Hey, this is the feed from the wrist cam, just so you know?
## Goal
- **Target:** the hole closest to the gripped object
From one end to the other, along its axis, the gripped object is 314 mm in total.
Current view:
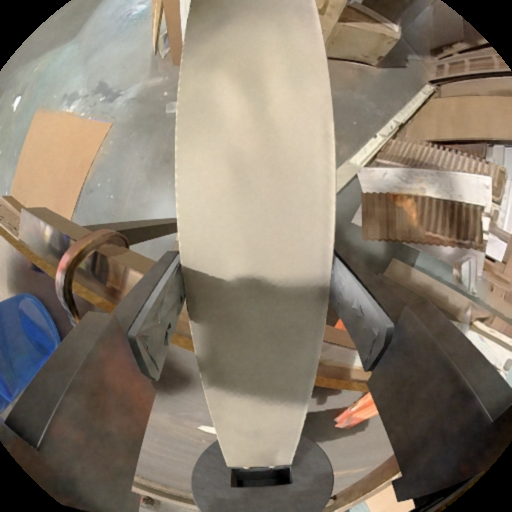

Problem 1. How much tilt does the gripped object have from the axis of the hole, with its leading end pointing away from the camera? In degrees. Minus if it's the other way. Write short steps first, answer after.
If it were straight, the gripped object would be seen about 25° from end-on
It's seen about 20° from end-on
Its tail end leans 25 - 20 = 5° toward the camera, so its leading end points away from the camera
=> +5

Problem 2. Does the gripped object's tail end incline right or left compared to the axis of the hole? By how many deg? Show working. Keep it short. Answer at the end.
Leading end at (259, 464)
50 mm back along its center line: (259, 439)
If it were straight, that would be at (252, 435)
The difference has a component of 5.2 px right
At about 1.6 px/mm, that's 5.2 / 1.6 = 3.2 mm
Its tail end leans asin(3.2 / 50) = 4° that way, so its leading end points left
=> 4° right

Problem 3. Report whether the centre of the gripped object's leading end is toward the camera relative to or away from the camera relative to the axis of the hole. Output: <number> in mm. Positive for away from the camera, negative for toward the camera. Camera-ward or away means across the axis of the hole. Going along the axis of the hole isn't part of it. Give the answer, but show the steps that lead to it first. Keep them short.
Leading end at (259, 464), hole at (261, 477)
Gap along the axis ≈ 19.6 mm
Pushed straight in, it lands at (261, 472)
Its miss has a component of 4.7 px away from the camera
Scale that way ≈ 0.95 px/mm
Offset = 4.7 / 0.95 = 4.9 mm
=> +4.9

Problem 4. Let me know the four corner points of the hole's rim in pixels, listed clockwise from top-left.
(231, 468), (290, 465), (293, 483), (230, 487)

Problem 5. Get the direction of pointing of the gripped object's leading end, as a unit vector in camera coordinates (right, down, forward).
[0.01, 0.96, 0.26]
